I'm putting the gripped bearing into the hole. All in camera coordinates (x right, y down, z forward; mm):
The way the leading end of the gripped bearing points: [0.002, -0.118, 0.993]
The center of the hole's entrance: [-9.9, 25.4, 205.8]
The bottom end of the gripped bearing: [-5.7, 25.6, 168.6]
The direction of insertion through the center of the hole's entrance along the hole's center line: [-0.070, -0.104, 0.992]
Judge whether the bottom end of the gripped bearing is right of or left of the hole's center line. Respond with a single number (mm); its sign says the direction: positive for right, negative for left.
1.6
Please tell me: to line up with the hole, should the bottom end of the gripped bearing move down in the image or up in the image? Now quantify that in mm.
3.7 mm down
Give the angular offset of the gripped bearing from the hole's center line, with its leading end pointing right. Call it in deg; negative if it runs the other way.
4
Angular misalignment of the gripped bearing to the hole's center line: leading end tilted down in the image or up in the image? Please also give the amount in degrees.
1 degree up
